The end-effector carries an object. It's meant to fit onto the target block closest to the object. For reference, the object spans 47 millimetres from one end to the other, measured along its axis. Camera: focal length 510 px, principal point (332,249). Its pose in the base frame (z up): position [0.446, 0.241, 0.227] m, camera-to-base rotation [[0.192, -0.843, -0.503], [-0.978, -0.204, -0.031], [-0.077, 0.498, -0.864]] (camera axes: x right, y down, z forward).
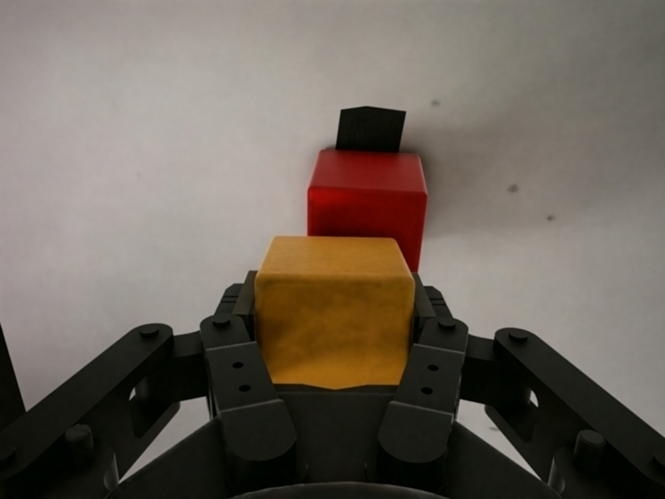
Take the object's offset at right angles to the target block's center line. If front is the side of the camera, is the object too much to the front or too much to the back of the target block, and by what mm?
Too much to the back, 13.5 mm.
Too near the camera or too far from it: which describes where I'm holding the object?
Too far from it.
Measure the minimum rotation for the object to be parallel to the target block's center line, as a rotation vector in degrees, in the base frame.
[-2, -14, 0]
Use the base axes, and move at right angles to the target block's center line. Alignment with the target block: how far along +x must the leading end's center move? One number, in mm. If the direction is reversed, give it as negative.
14.8
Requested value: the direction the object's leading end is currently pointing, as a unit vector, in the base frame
[-0.24, 0.03, -0.97]
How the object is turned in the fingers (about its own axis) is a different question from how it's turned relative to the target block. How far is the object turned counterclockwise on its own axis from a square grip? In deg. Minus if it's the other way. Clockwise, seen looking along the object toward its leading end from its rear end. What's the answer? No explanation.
0
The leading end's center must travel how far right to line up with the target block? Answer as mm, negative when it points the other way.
10.5
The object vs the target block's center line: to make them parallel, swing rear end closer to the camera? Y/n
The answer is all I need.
No
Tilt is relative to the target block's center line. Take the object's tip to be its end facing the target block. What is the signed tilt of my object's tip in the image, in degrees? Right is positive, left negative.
-4°
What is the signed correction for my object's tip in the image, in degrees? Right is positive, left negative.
4°
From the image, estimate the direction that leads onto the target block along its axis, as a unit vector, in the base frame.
[0.00, 0.00, -1.00]
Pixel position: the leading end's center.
(332,293)
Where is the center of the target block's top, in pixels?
(363,245)
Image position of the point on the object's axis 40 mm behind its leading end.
(333,340)
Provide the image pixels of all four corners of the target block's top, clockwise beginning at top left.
(307,188), (428,195), (415,296), (307,289)
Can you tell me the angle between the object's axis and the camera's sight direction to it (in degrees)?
21°
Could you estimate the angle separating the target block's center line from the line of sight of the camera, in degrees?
29°
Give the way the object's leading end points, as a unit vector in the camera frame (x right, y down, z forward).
[0.00, -0.28, 0.96]
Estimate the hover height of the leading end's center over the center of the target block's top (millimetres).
16.7 mm
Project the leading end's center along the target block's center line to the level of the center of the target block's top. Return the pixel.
(335,271)
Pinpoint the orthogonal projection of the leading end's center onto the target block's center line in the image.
(362,267)
